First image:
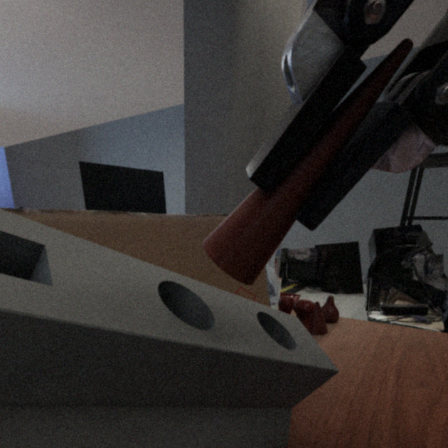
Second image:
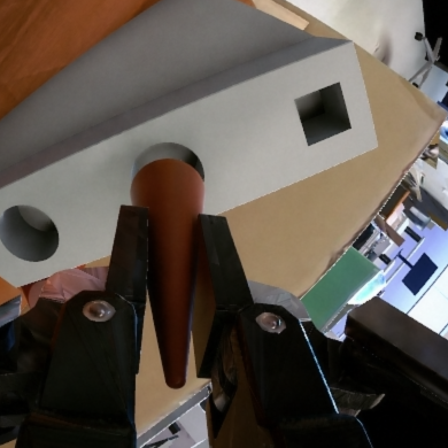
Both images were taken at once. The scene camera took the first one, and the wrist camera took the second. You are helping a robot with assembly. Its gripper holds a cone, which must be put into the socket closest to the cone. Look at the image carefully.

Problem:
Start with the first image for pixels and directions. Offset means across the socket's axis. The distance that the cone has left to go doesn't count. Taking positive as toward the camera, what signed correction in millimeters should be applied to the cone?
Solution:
-4.8 mm
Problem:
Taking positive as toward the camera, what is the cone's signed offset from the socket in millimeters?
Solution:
+4.8 mm
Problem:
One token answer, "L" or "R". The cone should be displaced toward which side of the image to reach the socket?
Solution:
L
